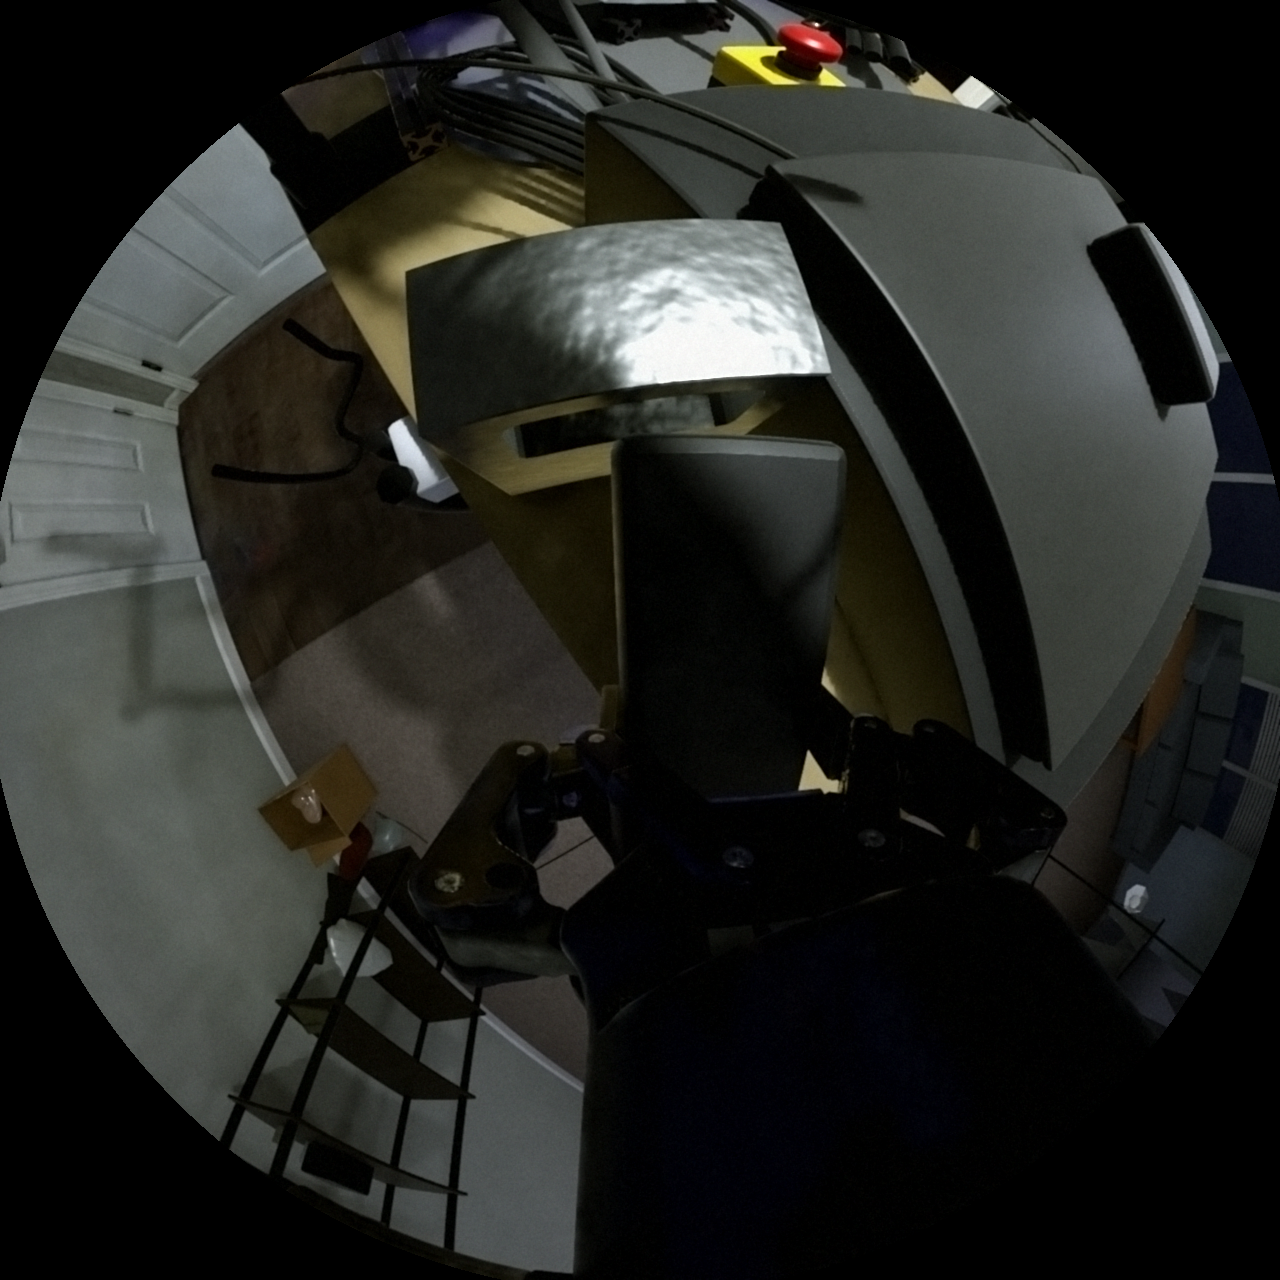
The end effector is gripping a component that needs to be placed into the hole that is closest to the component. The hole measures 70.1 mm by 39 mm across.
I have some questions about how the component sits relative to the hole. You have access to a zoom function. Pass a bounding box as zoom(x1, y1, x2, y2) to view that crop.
zoom(340, 320, 1100, 1080)
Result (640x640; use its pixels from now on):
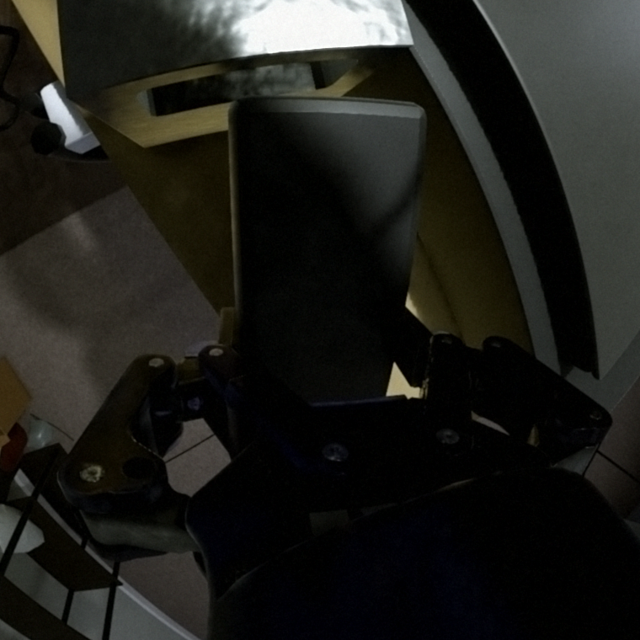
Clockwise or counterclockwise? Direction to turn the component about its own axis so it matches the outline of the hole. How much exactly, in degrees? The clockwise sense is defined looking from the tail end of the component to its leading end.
1° clockwise
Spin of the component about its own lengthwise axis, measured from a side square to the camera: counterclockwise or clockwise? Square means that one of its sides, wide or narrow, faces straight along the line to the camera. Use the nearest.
clockwise
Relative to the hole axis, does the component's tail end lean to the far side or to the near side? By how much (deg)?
10° to the far side
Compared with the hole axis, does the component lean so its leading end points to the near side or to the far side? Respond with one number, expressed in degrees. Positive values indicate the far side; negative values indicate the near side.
-10
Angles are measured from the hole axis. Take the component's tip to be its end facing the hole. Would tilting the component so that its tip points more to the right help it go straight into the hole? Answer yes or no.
no
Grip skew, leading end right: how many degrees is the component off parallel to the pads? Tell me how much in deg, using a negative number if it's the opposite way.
-1
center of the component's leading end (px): (325, 97)
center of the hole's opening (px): (246, 86)
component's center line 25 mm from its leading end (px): (324, 168)
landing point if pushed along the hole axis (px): (320, 75)
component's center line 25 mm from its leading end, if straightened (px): (339, 168)
